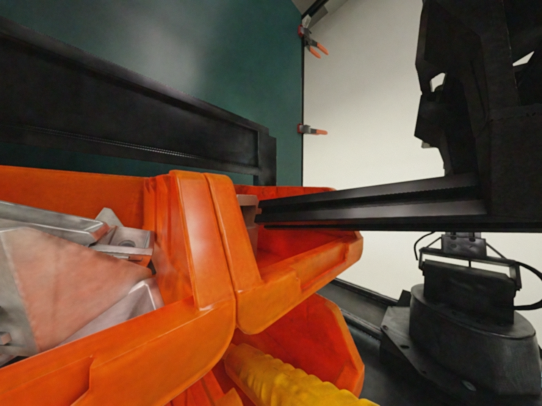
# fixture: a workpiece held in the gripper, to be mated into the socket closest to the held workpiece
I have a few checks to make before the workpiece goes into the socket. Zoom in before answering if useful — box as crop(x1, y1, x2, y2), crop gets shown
crop(220, 120, 390, 290)
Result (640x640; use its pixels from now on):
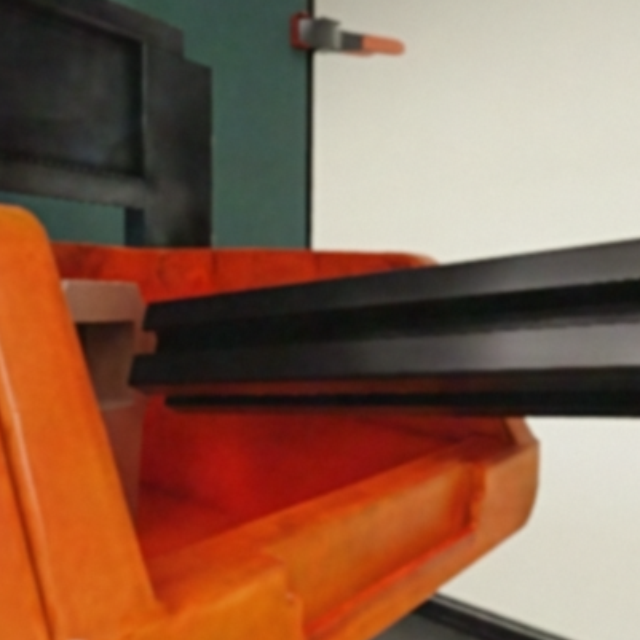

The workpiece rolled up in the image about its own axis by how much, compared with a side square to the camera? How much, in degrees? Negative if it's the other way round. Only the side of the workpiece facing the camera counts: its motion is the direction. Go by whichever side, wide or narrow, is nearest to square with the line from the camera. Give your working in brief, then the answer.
Across its leading end, its midline runs from [155, 401] to [174, 319]
Square to the camera, that would run from [167, 403] to [162, 315]
So it's rolled about 25° up in the image
Final answer: 25

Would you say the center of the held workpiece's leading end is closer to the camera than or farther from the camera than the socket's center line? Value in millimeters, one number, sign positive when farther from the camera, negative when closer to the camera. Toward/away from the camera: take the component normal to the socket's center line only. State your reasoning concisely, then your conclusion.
Leading end at [164, 359], socket at [104, 365]
Gap along the axis ≈ 14.8 mm
Pushed straight in, it lands at [117, 355]
Its miss has a component of 11.9 px farther from the camera
Scale that way ≈ 2.95 px/mm
Offset = 11.9 / 2.95 = 4.0 mm
Final answer: 4.0

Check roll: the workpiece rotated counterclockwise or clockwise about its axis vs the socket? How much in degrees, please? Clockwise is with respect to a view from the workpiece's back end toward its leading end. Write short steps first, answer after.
Across its leading end, its midline runs from [155, 401] to [174, 319]
Matched to the socket, that would run from [168, 403] to [161, 315]
So it's rolled about 27° clockwise
Final answer: clockwise, 27°

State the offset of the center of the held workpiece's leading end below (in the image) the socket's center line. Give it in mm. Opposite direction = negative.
-2.8

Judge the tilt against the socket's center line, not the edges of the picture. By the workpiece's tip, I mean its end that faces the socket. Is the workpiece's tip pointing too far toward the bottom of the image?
Yes

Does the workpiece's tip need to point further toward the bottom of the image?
No
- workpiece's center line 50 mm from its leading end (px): [382, 346]
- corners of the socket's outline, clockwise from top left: [70, 322], [134, 320], [134, 404], [70, 416]
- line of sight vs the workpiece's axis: 51°
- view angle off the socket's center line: 45°
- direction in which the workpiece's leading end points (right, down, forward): [-0.80, 0.09, 0.59]
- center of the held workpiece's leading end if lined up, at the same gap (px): [152, 370]
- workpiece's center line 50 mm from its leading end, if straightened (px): [382, 376]
